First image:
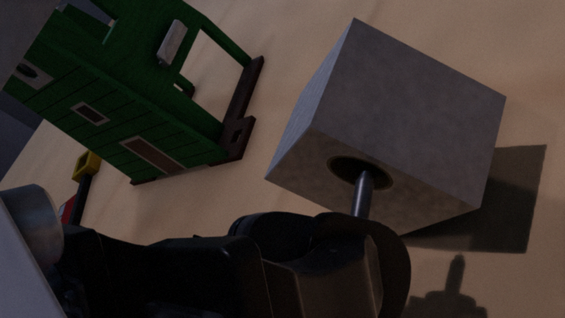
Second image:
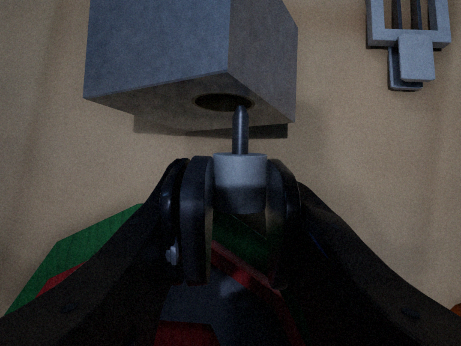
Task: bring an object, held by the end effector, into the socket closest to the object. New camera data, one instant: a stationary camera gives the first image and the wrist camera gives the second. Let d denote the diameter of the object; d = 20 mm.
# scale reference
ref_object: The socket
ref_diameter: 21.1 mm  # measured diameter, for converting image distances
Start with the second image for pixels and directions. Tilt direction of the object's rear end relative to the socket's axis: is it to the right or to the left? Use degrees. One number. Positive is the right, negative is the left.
+2

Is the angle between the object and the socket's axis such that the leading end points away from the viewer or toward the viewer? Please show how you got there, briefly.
If it were straight, the object would be seen about 73° from end-on
It's seen about 85° from end-on
Its rear end leans 85 - 73 = 12° away from the viewer, so its leading end points toward the viewer
So: Toward

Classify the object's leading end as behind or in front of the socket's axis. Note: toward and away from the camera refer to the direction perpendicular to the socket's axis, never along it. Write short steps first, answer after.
The second image: leading end at (240, 105), socket at (223, 103)
The first image: leading end at (366, 171), socket at (359, 173)
Let g be the gap along the axis, d the offset away from the second image's camera, and s the offset to the right in the second image
s ≈ 6.4 mm
In the second image it looks 0.3 mm out along the axis: 0.96 g + 0.29 d - 0.01 s = 0.3
In the first image it looks 2.1 mm across the axis (right is positive): 0.69 d + 0.72 s = 2.1
Solving: g = 1.5 mm, d = -3.6 mm
So: In front
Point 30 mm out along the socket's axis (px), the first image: (330, 254)
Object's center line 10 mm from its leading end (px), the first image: (361, 200)
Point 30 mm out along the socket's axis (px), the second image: (219, 184)
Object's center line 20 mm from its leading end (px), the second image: (239, 161)
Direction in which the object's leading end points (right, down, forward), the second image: [0.02, -0.99, -0.14]
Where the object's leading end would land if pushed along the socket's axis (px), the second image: (241, 101)
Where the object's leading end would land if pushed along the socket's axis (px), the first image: (368, 167)
